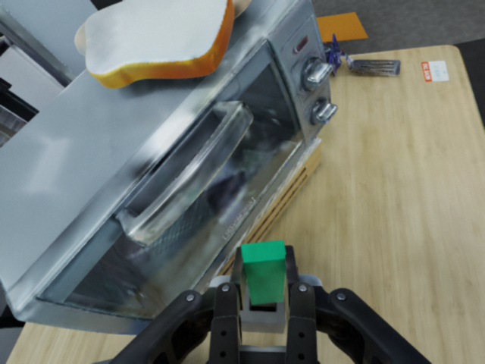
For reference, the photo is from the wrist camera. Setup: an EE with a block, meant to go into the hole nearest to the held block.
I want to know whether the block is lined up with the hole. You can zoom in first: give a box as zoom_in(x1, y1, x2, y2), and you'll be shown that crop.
zoom_in(220, 220, 350, 350)
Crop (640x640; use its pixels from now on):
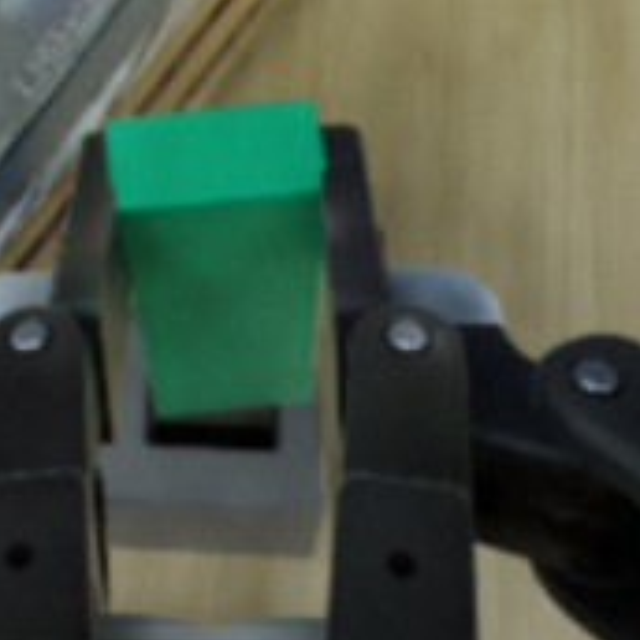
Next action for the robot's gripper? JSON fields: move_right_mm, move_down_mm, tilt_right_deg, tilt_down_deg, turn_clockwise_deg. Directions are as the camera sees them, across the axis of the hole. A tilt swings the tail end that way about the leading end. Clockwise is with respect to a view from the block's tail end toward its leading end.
{"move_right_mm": -3.2, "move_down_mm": -6.7, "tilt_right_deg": 2, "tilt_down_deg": 0, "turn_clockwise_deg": 7}
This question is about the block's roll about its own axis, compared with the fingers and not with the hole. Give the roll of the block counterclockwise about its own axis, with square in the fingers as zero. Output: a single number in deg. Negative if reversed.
6
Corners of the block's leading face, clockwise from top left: (149,341), (300,325), (313,402), (156,418)
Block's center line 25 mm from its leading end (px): (226,324)
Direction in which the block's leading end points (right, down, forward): [0.09, 0.67, 0.74]
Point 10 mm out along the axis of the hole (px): (211,398)
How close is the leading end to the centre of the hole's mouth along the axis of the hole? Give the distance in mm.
Hard to tell at this size: probably 37 to 68 mm. A closer look would help.
